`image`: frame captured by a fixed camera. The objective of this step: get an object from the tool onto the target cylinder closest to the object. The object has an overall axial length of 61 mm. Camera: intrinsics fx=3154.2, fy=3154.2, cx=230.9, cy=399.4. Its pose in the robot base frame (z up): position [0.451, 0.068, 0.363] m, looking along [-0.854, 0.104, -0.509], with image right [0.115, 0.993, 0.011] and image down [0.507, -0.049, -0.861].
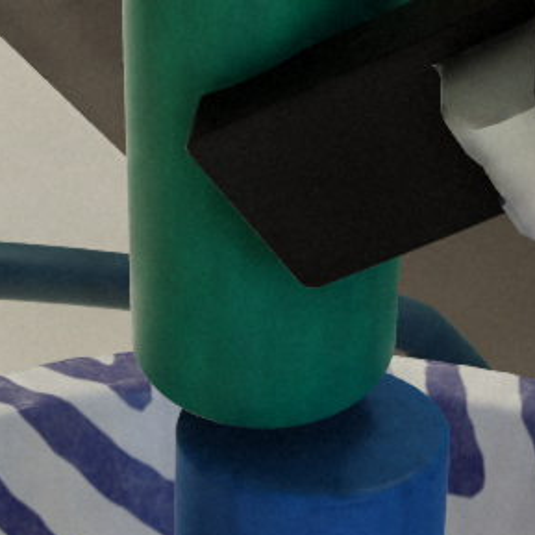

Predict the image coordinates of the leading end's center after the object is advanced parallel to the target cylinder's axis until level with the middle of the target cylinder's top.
(262,388)
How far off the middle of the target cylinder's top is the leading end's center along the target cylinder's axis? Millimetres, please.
6 mm
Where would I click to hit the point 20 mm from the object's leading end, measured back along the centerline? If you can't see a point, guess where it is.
(265,198)
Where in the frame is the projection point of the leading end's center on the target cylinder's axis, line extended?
(314,374)
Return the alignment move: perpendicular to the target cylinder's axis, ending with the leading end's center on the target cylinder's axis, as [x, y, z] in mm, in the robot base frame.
[7.8, 4.4, 0.0]
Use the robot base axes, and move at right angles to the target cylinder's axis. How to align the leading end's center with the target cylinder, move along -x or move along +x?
+x
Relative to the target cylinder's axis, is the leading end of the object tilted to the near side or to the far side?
Far side
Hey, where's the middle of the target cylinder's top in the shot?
(313,422)
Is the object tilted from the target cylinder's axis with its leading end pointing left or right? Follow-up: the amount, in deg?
Right, 0.1°
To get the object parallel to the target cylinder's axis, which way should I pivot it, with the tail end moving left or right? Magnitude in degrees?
Right, 0.1°
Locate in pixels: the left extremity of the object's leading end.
(131,337)
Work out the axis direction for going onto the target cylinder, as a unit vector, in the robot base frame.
[0.00, 0.00, -1.00]
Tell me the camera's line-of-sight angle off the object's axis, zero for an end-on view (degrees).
46.8°
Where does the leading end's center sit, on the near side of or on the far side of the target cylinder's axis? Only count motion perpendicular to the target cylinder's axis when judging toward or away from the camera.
Far side
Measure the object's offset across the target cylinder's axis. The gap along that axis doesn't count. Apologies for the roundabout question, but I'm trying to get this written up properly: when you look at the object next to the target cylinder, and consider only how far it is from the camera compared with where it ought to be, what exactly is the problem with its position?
It's too far from the camera
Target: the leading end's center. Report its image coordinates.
(263,340)
